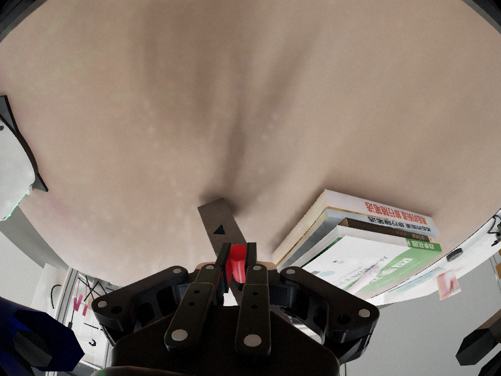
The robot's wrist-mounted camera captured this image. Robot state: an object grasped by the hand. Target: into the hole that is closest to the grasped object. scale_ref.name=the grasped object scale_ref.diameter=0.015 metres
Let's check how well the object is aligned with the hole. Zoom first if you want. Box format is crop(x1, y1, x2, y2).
crop(200, 220, 300, 320)
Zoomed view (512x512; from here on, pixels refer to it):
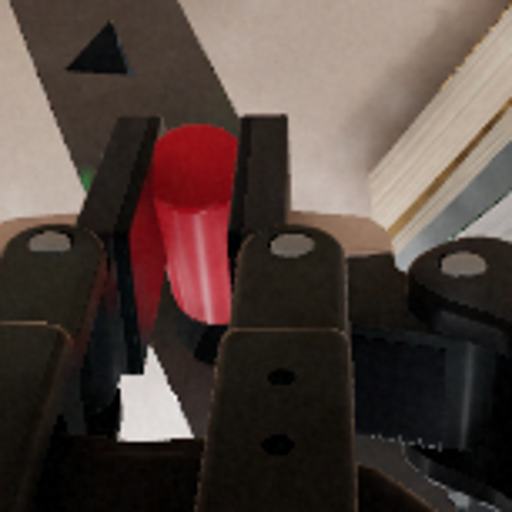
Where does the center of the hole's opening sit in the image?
(227, 320)
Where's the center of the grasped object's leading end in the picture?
(218, 287)
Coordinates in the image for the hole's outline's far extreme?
(213, 275)
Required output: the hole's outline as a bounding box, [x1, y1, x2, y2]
[177, 274, 279, 368]
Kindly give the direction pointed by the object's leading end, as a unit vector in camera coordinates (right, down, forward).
[0.05, 0.76, 0.65]
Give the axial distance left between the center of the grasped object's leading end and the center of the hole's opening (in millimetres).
3.6 mm
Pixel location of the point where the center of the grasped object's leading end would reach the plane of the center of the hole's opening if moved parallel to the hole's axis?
(221, 294)
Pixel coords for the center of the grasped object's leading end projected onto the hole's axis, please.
(225, 314)
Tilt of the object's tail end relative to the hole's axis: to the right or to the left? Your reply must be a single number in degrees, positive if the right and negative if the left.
2.9
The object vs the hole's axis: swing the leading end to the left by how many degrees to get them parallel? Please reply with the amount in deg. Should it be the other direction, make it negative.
-2.9
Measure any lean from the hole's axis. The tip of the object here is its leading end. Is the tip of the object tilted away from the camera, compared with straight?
No
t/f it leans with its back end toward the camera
false
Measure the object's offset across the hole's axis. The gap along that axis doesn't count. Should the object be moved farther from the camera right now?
No
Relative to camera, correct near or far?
Near
